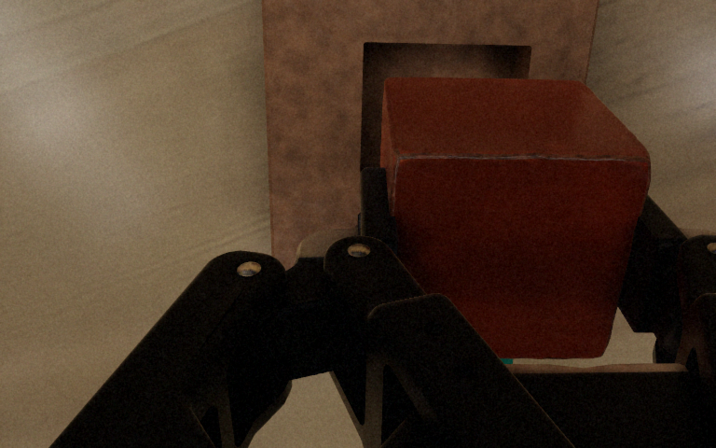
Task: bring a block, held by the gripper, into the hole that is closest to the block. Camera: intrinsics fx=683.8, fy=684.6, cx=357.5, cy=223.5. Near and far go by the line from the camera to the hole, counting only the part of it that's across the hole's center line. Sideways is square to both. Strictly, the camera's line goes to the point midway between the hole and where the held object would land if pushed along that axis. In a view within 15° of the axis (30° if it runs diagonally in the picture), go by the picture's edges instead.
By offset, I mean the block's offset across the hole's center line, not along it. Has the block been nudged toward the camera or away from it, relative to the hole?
Away from it
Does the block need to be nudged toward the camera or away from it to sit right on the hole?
Toward it
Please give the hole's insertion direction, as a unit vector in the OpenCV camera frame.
[0.01, -0.43, 0.90]
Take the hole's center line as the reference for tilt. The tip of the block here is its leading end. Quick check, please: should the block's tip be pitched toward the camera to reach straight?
No
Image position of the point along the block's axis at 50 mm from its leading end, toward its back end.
[510, 267]
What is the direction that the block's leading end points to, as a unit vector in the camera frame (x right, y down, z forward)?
[-0.01, -0.49, 0.87]
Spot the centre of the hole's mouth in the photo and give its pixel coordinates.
[441, 124]
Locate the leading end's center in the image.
[472, 167]
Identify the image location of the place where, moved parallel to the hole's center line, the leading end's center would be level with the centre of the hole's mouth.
[456, 125]
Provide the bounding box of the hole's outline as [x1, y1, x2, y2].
[359, 41, 532, 199]
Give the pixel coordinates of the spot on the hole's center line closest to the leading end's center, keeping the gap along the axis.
[455, 166]
